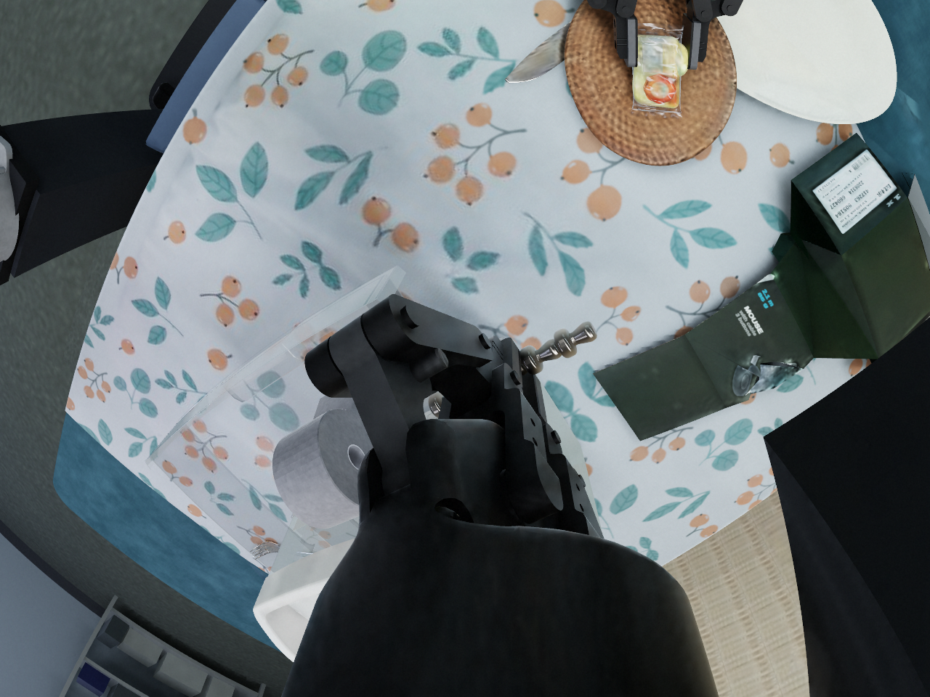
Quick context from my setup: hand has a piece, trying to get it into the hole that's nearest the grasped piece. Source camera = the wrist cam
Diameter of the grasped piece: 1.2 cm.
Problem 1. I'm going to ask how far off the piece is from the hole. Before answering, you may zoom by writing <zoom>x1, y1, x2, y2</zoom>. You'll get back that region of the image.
<zoom>300, 360, 470, 530</zoom>
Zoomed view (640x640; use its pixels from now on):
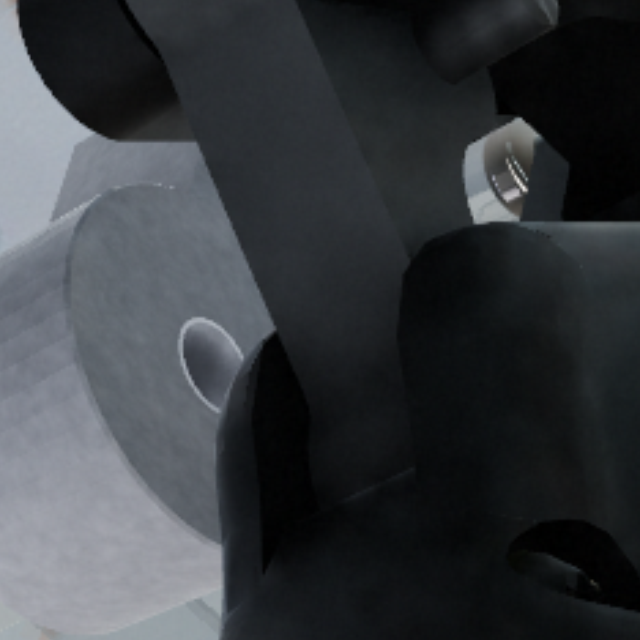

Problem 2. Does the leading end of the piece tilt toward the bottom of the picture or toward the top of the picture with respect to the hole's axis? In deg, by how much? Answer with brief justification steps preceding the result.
Leading end at (507, 178)
10 mm back along its center line: (574, 145)
If it were straight, that would be at (576, 141)
The difference has a component of 2.8 px toward the bottom of the picture
At about 8.53 px/mm, that's 2.8 / 8.53 = 0.3 mm
Its back end leans asin(0.3 / 10) = 2° that way, so its leading end points toward the top of the picture
Answer: up, 2 degrees

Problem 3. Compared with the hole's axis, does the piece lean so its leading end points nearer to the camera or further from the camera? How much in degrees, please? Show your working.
If it were straight, the piece would be seen about 67° from end-on
It's seen about 61° from end-on
Its back end leans 67 - 61 = 6° nearer to the camera, so its leading end points further from the camera
Answer: further, 6 degrees
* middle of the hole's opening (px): (215, 366)
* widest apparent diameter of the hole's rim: 96 px
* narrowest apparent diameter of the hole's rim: 53 px
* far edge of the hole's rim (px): (238, 354)
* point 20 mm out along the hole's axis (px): (332, 308)
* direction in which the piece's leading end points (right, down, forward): [-0.81, 0.44, 0.39]
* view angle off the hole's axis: 56 degrees
